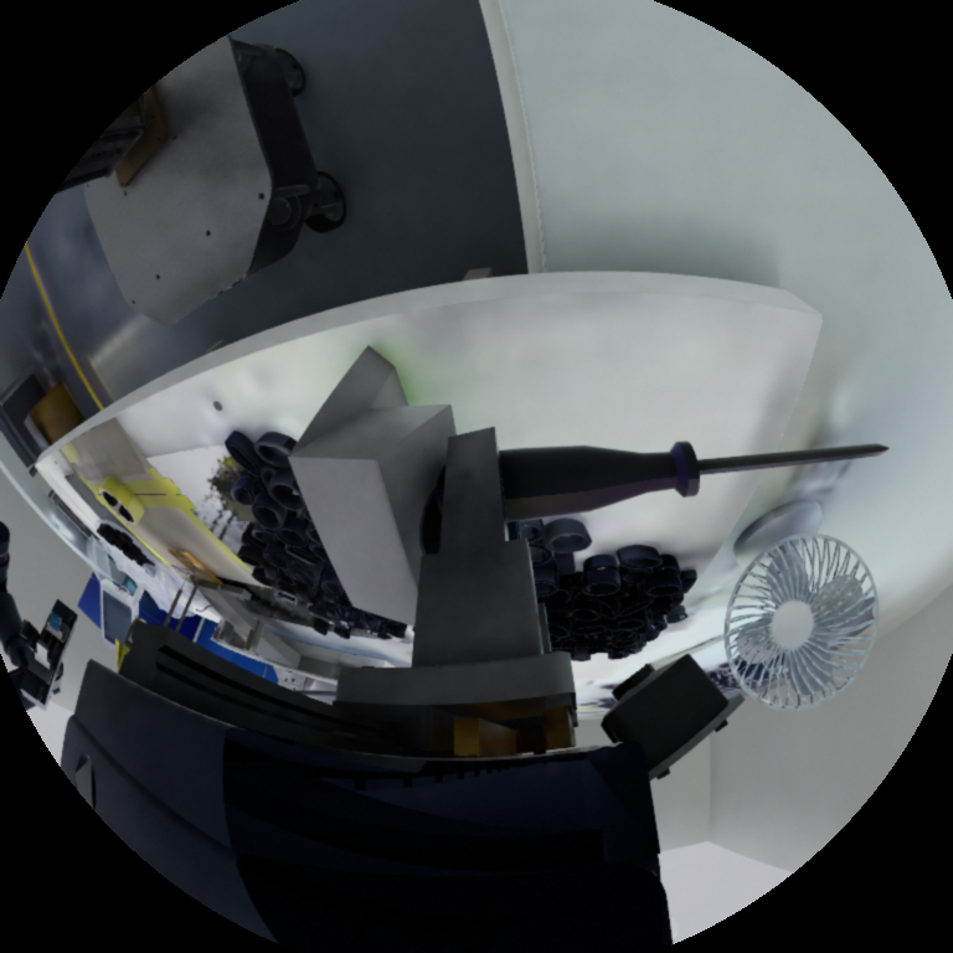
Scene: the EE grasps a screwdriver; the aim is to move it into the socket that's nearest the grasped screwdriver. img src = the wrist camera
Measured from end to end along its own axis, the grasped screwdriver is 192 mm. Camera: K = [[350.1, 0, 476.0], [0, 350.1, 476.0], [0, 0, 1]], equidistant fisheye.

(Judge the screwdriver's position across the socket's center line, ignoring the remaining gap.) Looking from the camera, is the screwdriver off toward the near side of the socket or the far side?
Near side
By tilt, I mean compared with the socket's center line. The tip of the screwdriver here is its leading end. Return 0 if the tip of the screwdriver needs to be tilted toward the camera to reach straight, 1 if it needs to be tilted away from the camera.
1
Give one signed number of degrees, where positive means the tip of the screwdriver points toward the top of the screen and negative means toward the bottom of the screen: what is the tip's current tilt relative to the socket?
-8.4
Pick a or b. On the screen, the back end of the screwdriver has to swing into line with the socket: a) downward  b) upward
a
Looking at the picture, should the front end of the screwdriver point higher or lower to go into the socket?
higher
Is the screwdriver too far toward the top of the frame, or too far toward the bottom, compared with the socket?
Too far toward the top
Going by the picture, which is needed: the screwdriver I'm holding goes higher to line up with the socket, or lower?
lower
